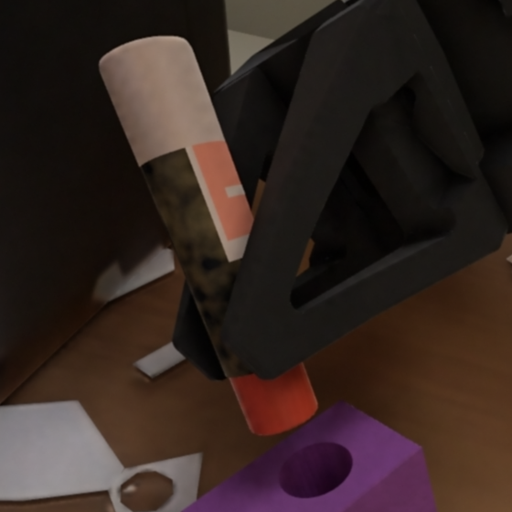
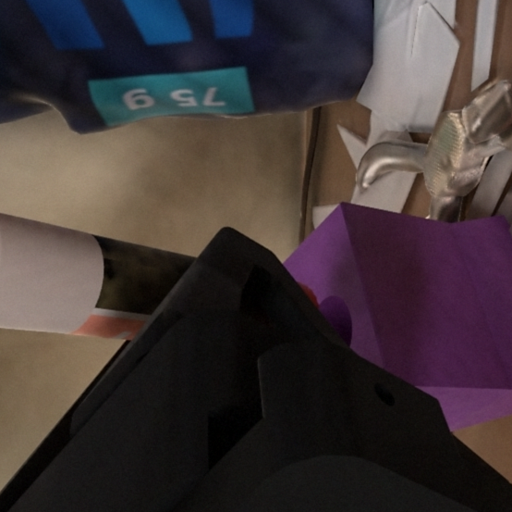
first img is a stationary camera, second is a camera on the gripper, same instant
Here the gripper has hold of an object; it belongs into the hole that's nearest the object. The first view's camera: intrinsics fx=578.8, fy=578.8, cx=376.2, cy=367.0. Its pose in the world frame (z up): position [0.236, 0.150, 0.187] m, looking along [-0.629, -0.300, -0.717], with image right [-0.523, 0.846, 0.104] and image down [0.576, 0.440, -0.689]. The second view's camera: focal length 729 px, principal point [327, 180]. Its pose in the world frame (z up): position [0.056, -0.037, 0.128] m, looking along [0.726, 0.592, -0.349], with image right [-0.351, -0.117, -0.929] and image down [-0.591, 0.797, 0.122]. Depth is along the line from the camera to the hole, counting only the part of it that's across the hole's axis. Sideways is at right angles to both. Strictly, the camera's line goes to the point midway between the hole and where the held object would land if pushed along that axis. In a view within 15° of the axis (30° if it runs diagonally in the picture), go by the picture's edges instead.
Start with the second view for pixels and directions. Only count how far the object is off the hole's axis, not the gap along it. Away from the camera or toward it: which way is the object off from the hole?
toward

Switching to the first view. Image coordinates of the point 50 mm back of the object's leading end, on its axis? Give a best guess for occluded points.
[205, 212]

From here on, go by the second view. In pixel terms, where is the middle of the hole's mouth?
[330, 332]

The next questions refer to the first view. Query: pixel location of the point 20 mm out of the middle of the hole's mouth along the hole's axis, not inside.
[291, 406]

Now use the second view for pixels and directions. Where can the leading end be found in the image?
[294, 316]

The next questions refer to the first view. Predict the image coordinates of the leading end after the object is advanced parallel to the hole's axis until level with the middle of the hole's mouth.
[302, 461]

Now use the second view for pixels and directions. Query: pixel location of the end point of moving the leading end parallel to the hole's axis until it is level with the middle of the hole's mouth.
[340, 321]

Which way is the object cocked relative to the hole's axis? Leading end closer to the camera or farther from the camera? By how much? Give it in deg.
farther, 18°

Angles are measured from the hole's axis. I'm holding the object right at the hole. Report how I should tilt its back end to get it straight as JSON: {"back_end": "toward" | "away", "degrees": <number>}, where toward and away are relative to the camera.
{"back_end": "away", "degrees": 18}

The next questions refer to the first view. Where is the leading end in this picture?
[285, 419]

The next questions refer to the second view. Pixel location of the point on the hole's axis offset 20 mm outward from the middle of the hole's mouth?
[263, 327]

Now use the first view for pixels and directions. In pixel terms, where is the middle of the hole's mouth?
[315, 468]

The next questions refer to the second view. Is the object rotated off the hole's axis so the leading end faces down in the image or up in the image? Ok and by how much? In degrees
down, 2°

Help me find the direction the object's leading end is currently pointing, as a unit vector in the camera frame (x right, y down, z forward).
[0.61, 0.24, 0.76]

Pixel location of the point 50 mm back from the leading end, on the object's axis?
[126, 290]
